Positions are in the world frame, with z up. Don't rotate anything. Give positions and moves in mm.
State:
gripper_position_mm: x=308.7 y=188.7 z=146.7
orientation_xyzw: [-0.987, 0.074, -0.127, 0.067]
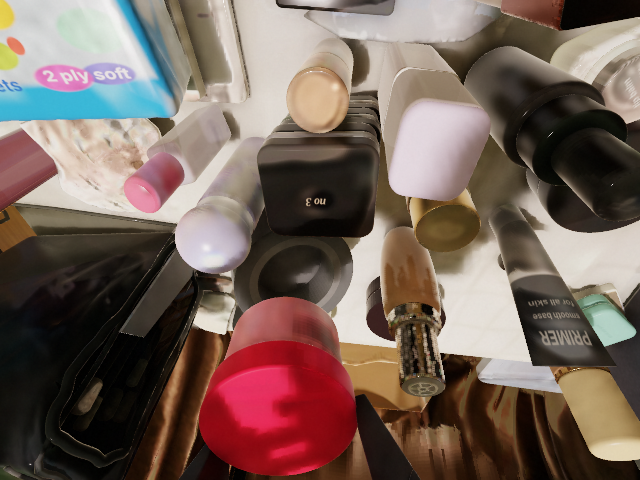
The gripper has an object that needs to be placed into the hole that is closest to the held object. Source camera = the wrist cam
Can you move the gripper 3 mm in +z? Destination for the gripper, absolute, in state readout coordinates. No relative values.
x=308.7 y=188.7 z=149.7
